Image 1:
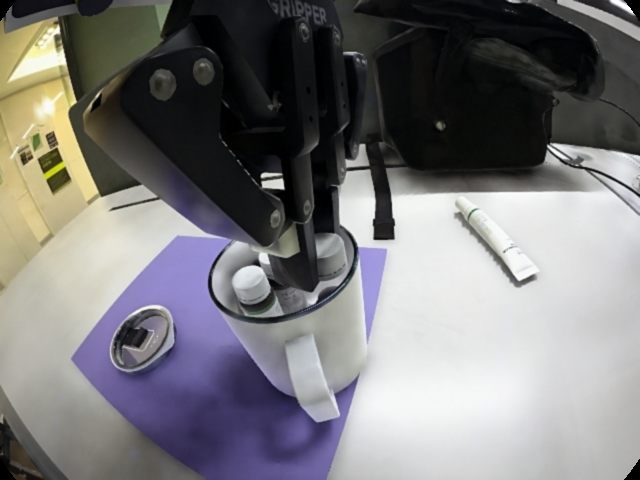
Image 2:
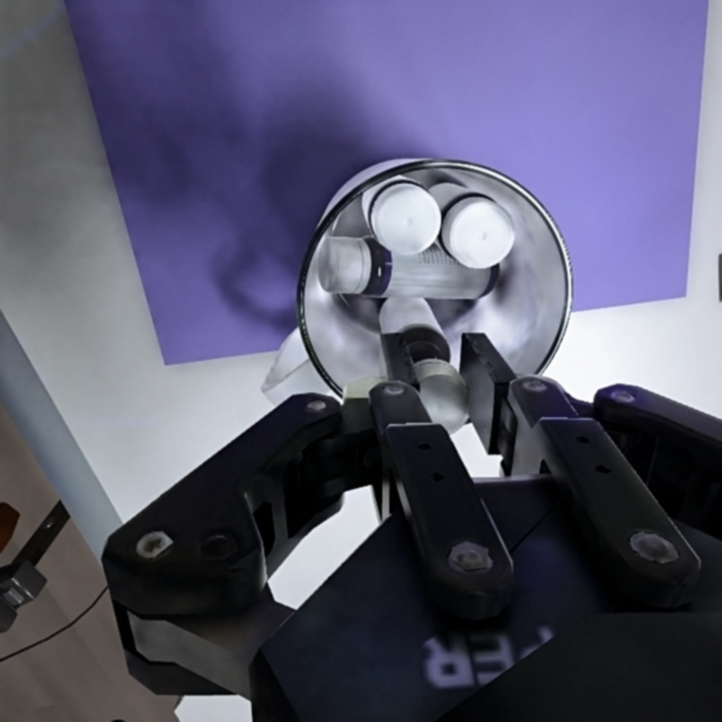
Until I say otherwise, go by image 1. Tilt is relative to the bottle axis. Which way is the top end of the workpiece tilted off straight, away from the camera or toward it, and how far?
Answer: Away from the camera, 3 degrees

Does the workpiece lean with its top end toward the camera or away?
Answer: away

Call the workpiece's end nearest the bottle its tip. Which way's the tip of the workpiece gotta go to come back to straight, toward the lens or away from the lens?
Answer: Away
